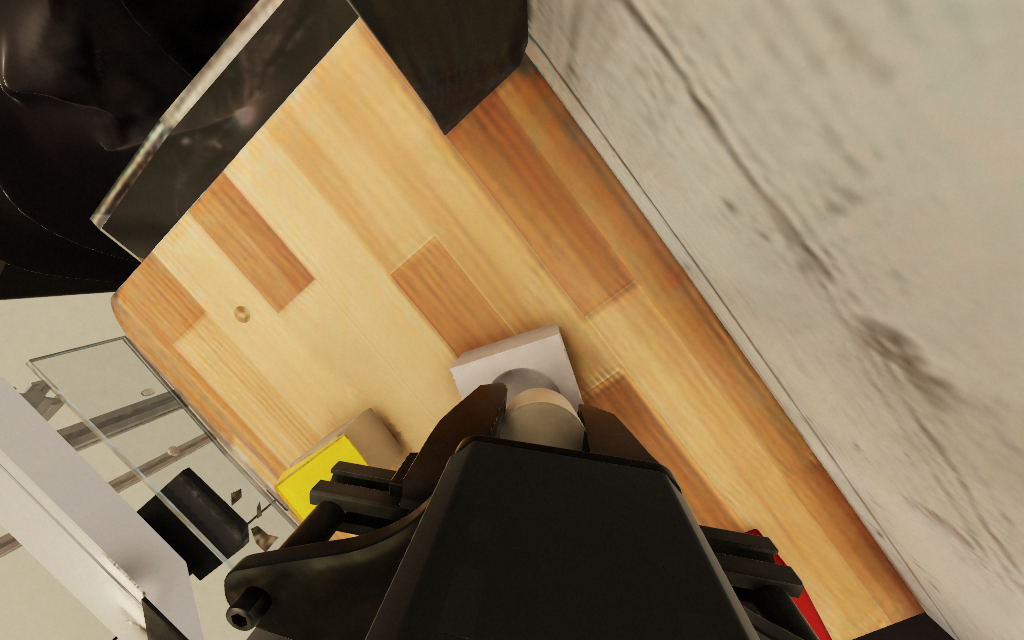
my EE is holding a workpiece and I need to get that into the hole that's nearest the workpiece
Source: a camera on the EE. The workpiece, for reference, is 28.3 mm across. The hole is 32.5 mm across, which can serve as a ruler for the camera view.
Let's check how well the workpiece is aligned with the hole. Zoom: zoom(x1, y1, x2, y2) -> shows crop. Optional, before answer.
zoom(430, 340, 630, 540)
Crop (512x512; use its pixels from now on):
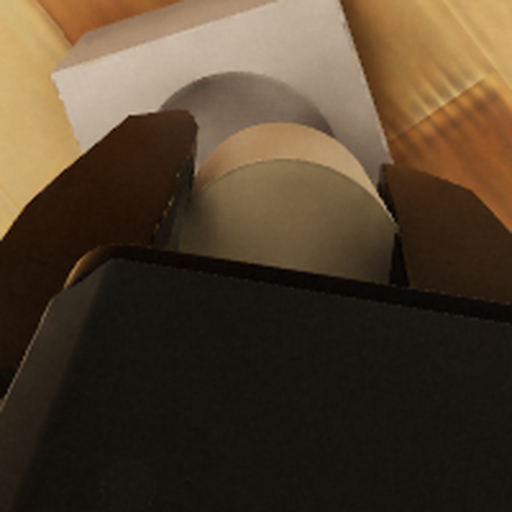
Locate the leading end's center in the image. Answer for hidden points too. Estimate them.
(281, 218)
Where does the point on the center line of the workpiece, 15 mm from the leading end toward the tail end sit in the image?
(283, 248)
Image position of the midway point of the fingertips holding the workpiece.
(285, 215)
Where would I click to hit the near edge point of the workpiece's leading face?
(286, 122)
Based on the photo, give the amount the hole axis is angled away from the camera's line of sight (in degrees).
26
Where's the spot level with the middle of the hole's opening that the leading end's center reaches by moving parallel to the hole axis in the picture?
(281, 180)
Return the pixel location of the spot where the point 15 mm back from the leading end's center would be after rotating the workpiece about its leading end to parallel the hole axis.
(281, 278)
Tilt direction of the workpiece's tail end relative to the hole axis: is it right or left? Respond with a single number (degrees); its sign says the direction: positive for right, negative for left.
0
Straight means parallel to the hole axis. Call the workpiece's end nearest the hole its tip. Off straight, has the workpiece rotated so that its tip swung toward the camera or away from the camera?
Away from the camera
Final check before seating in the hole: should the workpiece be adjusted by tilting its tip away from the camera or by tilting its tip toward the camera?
It should be adjusted by tilting its tip 15° toward the camera.
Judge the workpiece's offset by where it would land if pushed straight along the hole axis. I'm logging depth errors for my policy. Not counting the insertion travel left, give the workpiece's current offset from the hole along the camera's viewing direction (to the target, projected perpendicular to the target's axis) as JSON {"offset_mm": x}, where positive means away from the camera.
{"offset_mm": 1.8}
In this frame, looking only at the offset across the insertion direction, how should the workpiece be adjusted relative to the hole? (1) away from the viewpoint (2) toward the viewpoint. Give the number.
2
